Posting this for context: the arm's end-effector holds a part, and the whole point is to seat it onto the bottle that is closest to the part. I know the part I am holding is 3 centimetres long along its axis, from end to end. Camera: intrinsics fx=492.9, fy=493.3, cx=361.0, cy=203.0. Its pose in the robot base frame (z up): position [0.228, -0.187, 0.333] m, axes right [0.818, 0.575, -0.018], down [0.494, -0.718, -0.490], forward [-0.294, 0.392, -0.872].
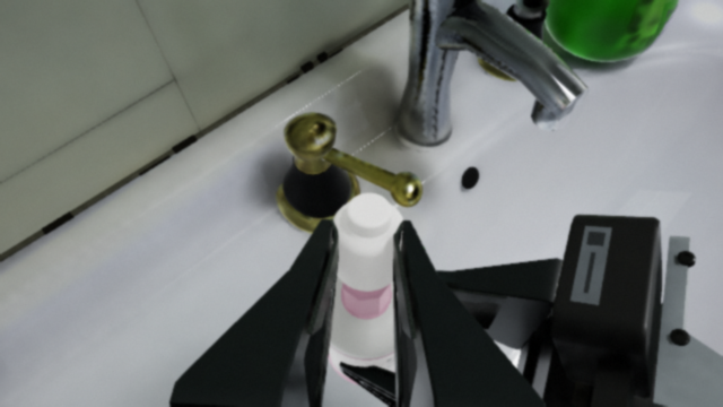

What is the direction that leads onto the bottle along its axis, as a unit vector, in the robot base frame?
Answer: [0.00, 0.00, -1.00]
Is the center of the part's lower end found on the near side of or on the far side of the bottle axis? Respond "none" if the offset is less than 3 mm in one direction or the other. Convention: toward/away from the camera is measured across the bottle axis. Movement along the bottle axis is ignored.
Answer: far side
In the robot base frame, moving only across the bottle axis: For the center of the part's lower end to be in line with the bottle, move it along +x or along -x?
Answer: +x
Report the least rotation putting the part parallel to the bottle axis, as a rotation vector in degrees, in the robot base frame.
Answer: [10, 5, 0]
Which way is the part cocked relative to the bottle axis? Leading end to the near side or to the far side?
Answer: near side
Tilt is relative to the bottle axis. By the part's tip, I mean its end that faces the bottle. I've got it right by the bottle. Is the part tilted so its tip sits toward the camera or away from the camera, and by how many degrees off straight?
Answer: Tip toward the camera, 10.7°
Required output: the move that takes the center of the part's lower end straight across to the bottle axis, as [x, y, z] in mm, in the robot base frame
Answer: [1.7, -3.4, 0.0]
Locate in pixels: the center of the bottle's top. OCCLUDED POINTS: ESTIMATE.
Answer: (365, 276)
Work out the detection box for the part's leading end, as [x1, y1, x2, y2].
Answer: [333, 235, 400, 291]
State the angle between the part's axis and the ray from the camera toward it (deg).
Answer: 33.4
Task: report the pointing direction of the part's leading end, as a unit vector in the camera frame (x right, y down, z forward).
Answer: [-0.01, 0.64, 0.76]
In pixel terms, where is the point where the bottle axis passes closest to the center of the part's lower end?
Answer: (365, 271)
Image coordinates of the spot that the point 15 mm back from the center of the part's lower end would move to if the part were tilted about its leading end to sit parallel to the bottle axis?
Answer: (366, 244)
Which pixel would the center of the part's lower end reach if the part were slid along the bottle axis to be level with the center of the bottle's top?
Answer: (367, 266)
